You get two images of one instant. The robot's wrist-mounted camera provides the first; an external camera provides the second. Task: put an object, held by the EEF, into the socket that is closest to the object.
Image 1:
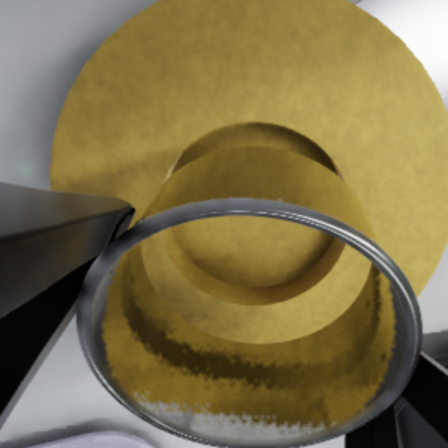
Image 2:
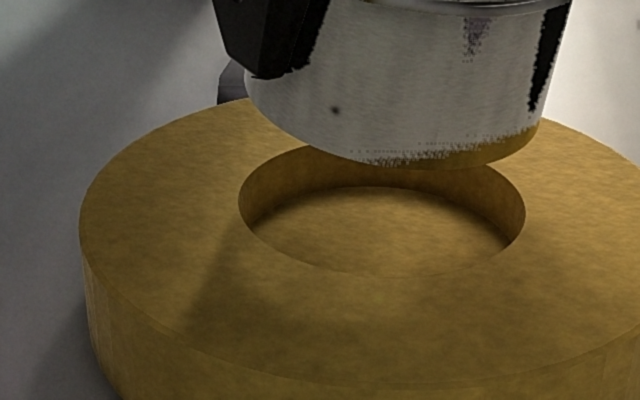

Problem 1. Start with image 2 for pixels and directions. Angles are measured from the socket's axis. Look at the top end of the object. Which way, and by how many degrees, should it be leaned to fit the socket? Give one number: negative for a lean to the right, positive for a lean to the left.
+6°

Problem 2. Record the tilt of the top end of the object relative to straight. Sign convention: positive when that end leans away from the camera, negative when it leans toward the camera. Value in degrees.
-5°

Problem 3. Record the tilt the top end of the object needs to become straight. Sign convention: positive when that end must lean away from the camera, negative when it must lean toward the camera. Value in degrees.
5°

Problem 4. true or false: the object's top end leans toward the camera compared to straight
true

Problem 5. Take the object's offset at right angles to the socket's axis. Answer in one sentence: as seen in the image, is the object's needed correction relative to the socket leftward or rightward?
Its needed correction is leftward.

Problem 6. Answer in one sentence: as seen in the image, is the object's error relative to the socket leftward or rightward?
Its error is rightward.

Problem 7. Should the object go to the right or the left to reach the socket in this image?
The left
